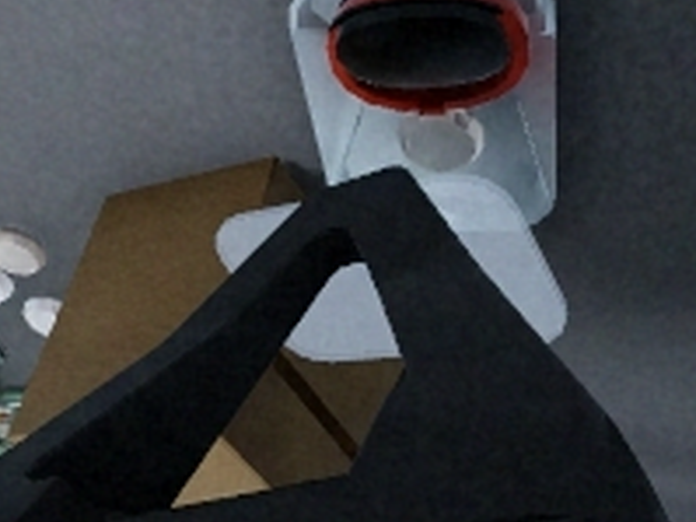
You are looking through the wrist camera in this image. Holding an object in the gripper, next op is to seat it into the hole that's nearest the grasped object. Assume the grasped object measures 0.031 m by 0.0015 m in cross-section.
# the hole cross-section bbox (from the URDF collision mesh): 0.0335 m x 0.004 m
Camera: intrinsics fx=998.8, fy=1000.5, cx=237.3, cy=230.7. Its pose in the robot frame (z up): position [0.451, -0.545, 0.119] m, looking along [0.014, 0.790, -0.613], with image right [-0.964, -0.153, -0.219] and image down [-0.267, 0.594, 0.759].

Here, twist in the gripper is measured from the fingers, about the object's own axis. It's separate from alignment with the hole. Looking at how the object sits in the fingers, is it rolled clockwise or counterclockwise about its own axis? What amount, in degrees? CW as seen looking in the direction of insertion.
Counterclockwise, 2°

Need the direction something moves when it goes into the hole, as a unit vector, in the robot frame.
[0.78, 0.63, 0.00]

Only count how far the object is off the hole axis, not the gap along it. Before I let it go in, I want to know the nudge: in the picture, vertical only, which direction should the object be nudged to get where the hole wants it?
Down

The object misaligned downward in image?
No

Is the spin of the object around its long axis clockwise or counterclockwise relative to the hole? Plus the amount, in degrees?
Clockwise, 7°

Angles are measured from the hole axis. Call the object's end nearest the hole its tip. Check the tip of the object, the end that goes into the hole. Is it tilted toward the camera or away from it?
Away from it

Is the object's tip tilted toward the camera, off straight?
No.

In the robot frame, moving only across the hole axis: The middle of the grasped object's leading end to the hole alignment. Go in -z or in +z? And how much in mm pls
+z, 4 mm

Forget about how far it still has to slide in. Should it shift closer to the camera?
No

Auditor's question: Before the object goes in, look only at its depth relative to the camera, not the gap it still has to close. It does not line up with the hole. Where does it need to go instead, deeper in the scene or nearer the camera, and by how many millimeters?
Deeper in the scene, 20 mm
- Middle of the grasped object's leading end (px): x=251, y=295
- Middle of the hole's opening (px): x=320, y=411
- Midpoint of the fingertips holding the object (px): x=410, y=273
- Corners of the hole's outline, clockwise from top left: x=278, y=347, x=362, y=450, x=358, y=469, x=273, y=367
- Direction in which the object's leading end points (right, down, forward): [-0.79, 0.14, 0.60]
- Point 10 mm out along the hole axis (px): x=373, y=407
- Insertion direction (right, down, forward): [-0.85, 0.17, 0.51]
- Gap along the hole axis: 1 mm
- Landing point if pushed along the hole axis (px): x=245, y=296
